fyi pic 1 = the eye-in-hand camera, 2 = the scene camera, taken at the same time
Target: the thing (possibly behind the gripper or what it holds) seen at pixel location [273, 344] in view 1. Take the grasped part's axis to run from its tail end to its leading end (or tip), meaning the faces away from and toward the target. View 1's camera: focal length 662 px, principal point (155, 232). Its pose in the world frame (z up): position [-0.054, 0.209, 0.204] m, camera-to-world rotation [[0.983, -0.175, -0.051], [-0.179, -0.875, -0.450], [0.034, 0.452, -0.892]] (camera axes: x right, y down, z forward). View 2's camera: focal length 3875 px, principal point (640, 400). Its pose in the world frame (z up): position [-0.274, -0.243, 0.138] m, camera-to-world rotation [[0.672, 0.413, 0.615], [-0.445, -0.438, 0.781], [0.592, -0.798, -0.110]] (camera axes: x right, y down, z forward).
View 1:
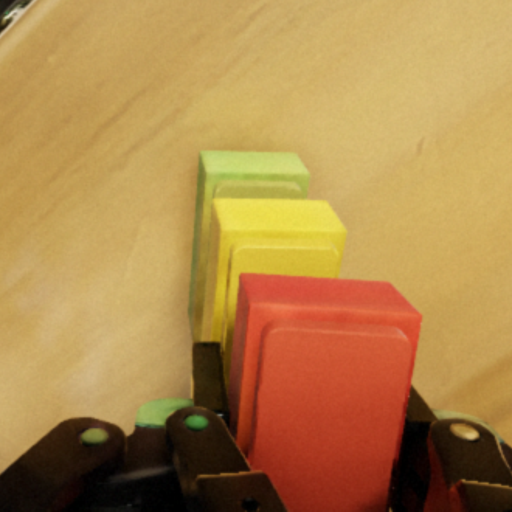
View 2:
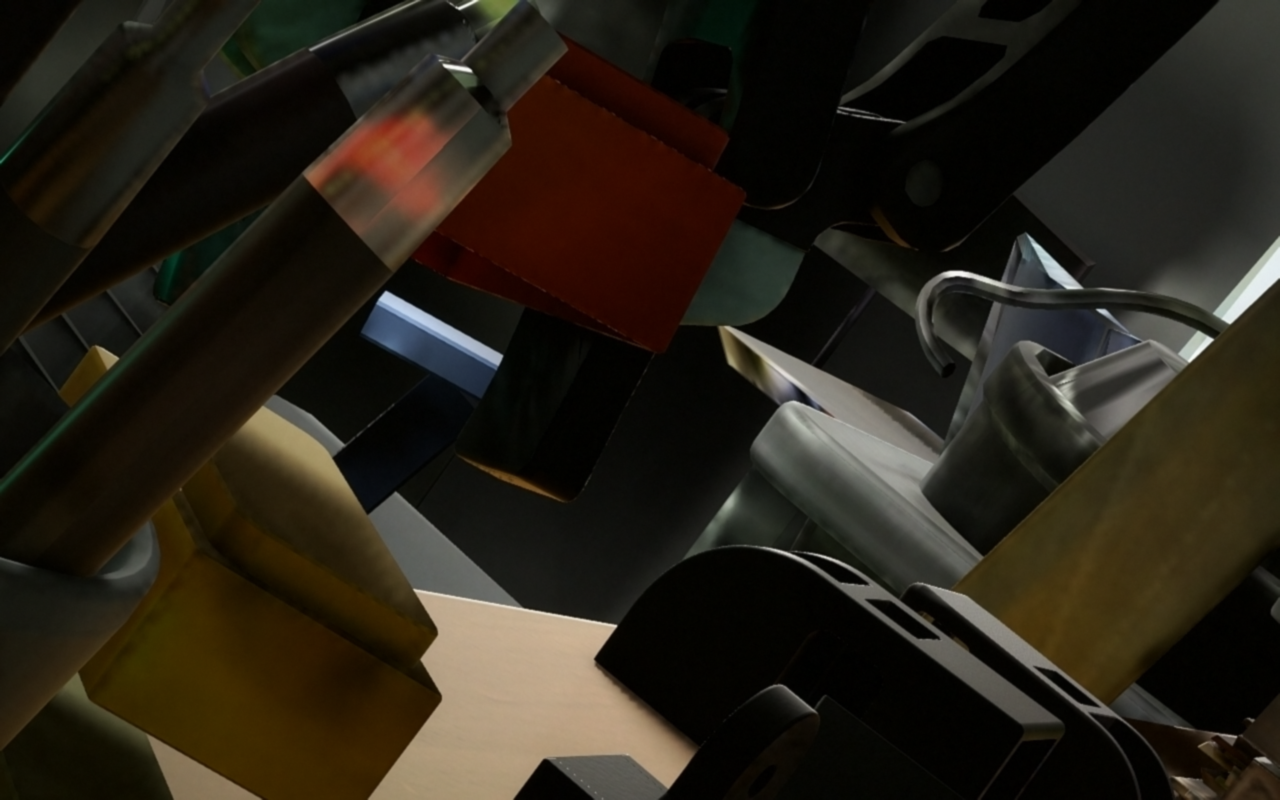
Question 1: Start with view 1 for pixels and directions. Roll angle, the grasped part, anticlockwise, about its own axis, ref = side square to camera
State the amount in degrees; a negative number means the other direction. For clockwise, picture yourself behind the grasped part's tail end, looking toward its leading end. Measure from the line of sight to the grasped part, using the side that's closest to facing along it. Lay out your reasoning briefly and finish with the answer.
Across its leading end, its midline runs from (226, 406) to (370, 416)
Square to the camera, that would run from (230, 431) to (368, 390)
So it's rolled about 23° clockwise
=> -23

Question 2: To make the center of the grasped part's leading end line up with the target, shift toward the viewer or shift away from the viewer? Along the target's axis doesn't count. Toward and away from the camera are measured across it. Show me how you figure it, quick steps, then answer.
View 1: leading end at (298, 411), target at (273, 344)
View 2: leading end at (432, 250), target at (285, 476)
Let g be the gap along the axis, d the offset away from view 1's camera, and s the offset to the right in view 1
s ≈ 0.7 mm
In view 1 it looks 15.5 mm out along the axis: 0.62 g + 0.79 d = 15.5
In view 2 it looks 29.1 mm out along the axis: 0.98 g - 0.13 d + 0.12 s = 29.1
Solving: g = 29.2 mm, d = -3.3 mm
=> away

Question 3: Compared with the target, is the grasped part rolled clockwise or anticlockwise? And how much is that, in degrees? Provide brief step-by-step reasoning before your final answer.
Across its leading end, its midline runs from (226, 406) to (370, 416)
Matched to the target, that would run from (226, 407) to (370, 415)
So it's rolled about 1° clockwise
=> 1° clockwise

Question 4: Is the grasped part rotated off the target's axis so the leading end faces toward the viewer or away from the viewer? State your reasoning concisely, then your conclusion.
If it were straight, the grasped part would be seen about 44° from end-on
It's seen about 31° from end-on
Its tail end leans 44 - 31 = 13° toward the viewer, so its leading end points away from the viewer
=> away
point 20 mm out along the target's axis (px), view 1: (289, 395)
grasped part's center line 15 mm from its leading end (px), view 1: (311, 449)
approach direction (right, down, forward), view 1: [-0.03, -0.45, 0.89]
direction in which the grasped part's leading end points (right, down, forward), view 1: [0.03, -0.25, 0.97]
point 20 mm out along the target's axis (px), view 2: (393, 328)
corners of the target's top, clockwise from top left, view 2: (137, 325), (325, 443), (449, 642), (239, 514)
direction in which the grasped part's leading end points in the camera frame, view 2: [-0.46, 0.89, -0.05]
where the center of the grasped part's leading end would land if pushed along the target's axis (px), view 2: (276, 464)
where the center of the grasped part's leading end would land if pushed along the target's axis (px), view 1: (273, 334)
